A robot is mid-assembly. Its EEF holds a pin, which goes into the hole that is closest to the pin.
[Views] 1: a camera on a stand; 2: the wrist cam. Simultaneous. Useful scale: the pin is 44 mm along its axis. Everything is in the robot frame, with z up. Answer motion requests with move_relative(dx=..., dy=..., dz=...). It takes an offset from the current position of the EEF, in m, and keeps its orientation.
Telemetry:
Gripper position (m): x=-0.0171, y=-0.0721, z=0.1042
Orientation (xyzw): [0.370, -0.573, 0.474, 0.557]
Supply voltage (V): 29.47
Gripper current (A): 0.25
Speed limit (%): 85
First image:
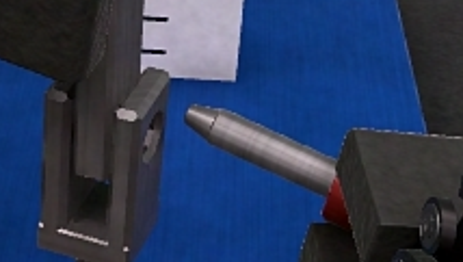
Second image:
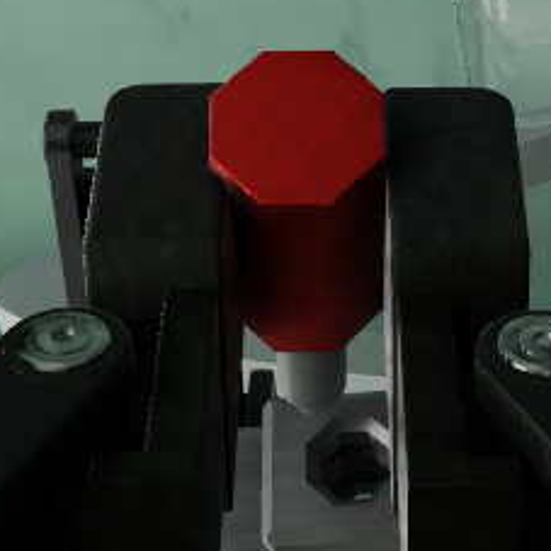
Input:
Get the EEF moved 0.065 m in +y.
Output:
move_relative(dx=0.0000, dy=0.0650, dz=0.0000)
